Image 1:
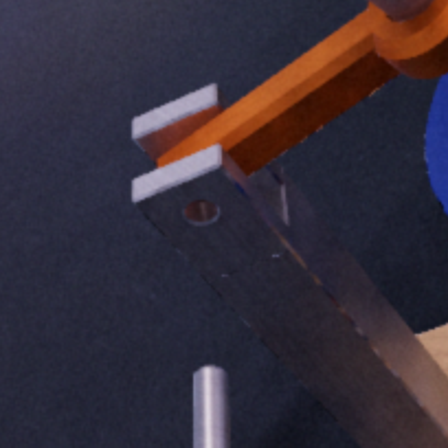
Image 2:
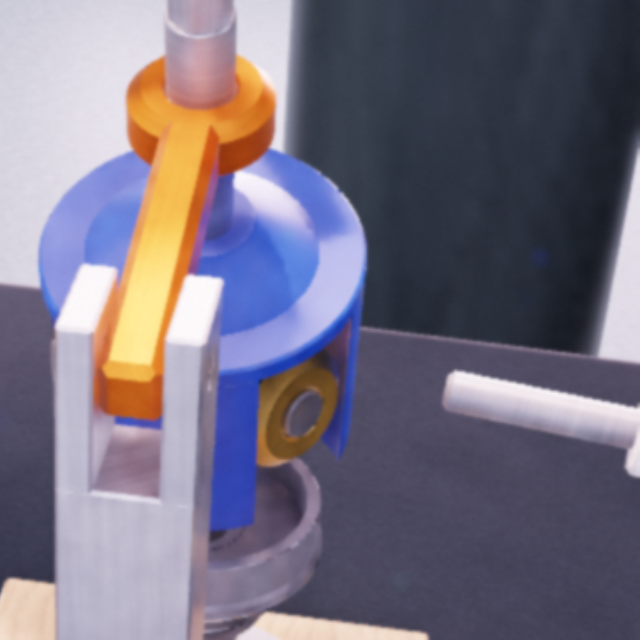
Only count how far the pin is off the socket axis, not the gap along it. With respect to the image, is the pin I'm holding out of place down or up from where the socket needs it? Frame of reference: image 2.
up
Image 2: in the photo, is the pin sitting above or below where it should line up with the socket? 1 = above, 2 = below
1
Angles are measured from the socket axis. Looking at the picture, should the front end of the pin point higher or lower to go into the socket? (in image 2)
lower
